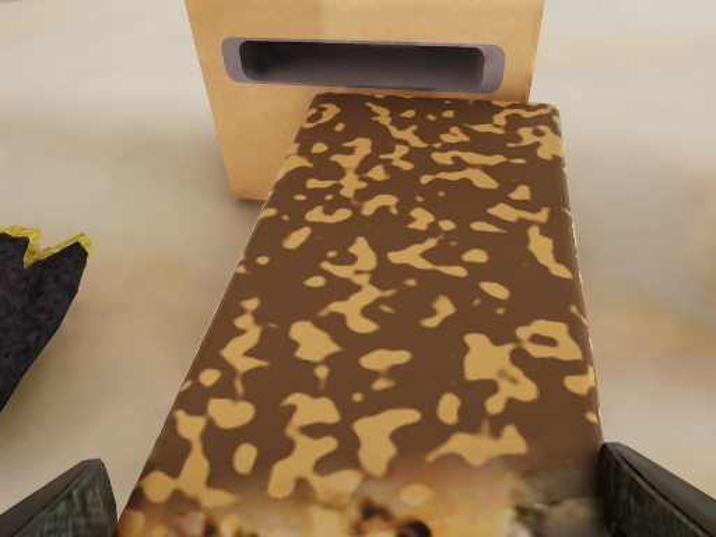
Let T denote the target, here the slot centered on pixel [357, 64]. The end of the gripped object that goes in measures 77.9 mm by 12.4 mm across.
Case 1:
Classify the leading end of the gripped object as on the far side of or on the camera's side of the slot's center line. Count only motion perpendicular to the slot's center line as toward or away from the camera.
far side

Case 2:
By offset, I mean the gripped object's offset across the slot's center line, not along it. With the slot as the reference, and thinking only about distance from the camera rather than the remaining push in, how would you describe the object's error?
Further from the camera than the target

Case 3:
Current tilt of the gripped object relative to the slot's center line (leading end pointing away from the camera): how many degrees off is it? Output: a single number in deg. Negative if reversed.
0

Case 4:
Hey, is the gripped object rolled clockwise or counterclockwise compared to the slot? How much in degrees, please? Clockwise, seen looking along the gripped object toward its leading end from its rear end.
clockwise, 1°

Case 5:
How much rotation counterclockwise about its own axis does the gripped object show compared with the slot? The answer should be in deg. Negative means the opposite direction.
-1

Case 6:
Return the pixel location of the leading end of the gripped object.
(432,110)

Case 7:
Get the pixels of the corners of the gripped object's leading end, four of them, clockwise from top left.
(316,88), (558,101), (551,131), (319,118)

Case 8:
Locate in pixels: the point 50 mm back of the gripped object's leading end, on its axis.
(415,207)

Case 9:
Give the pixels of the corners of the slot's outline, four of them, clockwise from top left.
(236,40), (486,47), (481,90), (244,80)

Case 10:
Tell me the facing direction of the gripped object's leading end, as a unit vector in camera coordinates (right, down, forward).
[0.18, -0.70, 0.69]

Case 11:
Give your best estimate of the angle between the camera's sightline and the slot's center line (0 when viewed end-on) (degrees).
28°

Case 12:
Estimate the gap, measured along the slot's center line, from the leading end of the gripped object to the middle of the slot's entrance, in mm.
4.6 mm

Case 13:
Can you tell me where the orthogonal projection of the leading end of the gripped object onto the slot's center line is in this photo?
(355,71)

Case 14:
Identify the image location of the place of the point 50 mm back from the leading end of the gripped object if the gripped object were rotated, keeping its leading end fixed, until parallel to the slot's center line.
(414,205)

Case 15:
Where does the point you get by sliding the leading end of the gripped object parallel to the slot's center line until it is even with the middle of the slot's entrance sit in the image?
(434,103)
